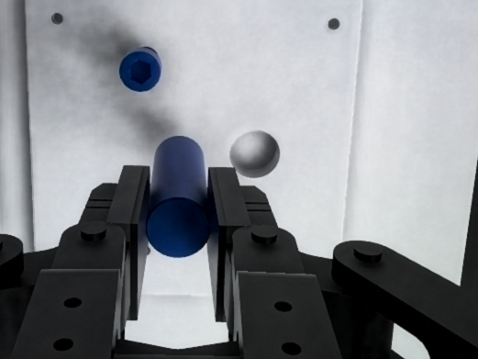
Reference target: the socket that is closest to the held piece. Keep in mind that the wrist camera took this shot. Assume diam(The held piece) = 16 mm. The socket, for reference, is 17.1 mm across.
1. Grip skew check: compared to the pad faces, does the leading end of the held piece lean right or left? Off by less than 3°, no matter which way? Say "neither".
neither
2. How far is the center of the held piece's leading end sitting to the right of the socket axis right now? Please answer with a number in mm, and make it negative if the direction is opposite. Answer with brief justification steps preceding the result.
Leading end at (179, 159), socket at (254, 154)
Gap along the axis ≈ 12.2 mm
Pushed straight in, it lands at (179, 146)
Its miss has a component of 73.0 px left
Scale that way ≈ 2.91 px/mm
Offset = 73.0 / 2.91 = 25.1 mm
Answer: -25.1
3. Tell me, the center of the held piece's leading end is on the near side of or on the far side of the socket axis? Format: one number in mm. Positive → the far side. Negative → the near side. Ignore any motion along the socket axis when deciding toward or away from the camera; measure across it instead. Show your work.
Leading end at (179, 159), socket at (254, 154)
Gap along the axis ≈ 12.2 mm
Pushed straight in, it lands at (179, 146)
Its miss has a component of 17.2 px to the near side
Scale that way ≈ 2.76 px/mm
Offset = 17.2 / 2.76 = 6.2 mm
Answer: -6.2
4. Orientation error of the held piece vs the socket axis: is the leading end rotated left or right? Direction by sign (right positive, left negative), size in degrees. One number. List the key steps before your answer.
Leading end at (179, 159)
30 mm back along its center line: (178, 196)
If it were straight, that would be at (177, 197)
The difference has a component of 1.4 px right
At about 3.64 px/mm, that's 1.4 / 3.64 = 0.4 mm
Its rear end leans asin(0.4 / 30) = 1° that way, so its leading end points left
Answer: -1
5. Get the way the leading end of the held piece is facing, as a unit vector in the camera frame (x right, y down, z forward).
[0.00, -0.22, 0.98]
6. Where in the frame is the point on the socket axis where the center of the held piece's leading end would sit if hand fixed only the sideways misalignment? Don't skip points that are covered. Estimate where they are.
(258, 167)
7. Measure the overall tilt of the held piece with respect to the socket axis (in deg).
1
